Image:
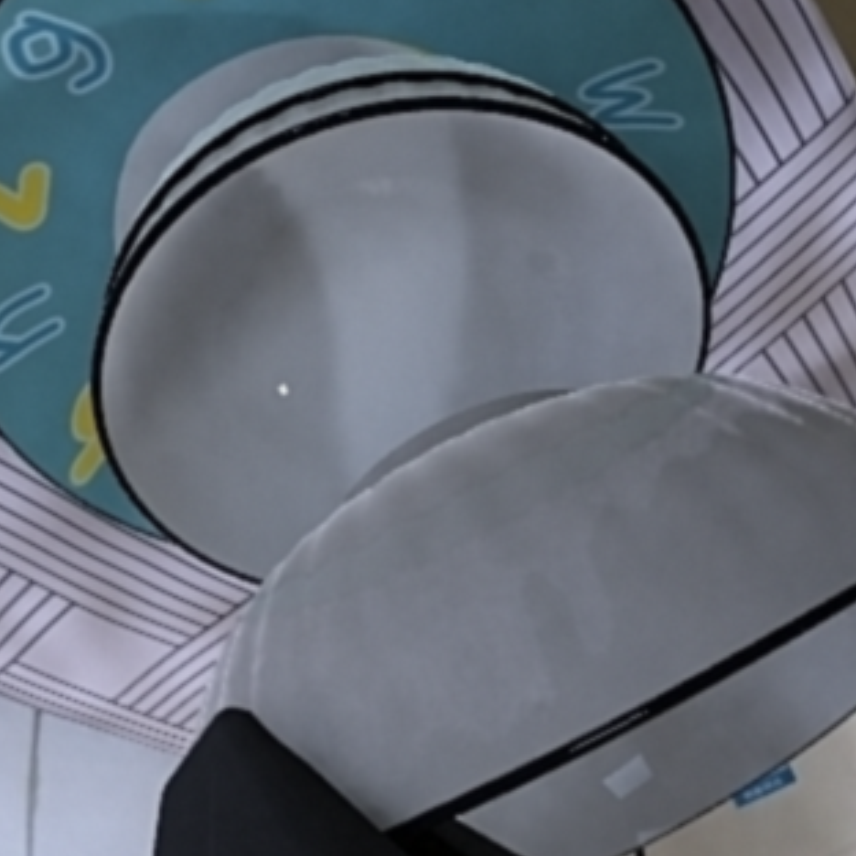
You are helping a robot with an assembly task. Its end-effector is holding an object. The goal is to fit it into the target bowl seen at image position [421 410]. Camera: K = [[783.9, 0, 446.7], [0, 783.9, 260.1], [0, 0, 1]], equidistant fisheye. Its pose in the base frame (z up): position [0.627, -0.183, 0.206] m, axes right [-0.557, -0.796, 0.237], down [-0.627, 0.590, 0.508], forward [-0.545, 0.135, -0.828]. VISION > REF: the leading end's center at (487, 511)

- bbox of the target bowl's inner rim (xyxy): [101, 110, 704, 595]
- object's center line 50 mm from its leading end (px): (631, 779)
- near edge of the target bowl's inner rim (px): (322, 129)
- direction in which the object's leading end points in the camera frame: [-0.36, -0.56, 0.75]
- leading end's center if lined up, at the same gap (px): (451, 503)
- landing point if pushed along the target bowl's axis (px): (453, 420)
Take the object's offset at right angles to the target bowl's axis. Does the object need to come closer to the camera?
Yes.
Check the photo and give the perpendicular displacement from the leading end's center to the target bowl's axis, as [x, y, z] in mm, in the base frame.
[6.6, 2.9, 0.0]
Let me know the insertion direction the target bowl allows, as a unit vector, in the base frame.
[0.00, 0.00, -1.00]
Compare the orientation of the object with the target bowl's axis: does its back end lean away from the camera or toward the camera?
away
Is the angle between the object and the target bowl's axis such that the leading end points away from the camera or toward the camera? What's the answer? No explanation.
toward
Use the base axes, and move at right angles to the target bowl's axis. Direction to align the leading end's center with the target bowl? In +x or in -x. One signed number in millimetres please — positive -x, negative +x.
-6.6
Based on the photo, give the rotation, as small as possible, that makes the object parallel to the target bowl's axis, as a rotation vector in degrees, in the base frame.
[-3, 8, 0]
